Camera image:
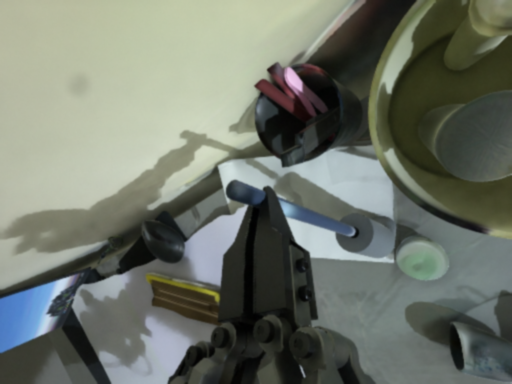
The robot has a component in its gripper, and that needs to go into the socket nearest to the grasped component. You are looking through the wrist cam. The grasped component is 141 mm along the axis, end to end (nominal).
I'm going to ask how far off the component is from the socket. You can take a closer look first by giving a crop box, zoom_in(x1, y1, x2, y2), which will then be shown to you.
zoom_in(300, 180, 400, 280)
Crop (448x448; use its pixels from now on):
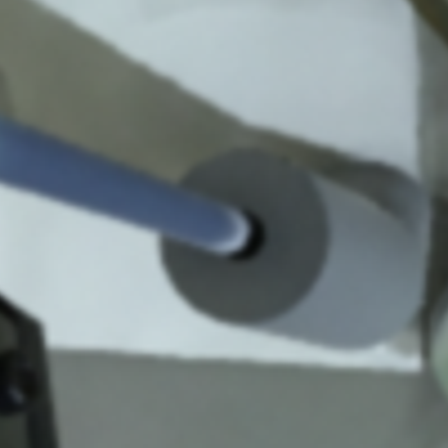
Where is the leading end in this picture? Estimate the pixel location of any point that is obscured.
(226, 229)
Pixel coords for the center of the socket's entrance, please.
(239, 235)
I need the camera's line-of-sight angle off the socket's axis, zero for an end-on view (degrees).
24°
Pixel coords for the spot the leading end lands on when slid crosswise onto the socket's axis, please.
(226, 230)
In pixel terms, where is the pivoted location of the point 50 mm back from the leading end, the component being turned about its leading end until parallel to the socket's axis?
(87, 177)
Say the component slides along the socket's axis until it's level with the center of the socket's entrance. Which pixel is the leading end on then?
(239, 234)
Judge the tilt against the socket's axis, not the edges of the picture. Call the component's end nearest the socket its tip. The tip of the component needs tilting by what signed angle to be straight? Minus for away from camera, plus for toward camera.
+5°
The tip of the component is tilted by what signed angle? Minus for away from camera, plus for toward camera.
-5°
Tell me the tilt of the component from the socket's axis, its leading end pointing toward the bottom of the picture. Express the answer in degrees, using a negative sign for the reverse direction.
0
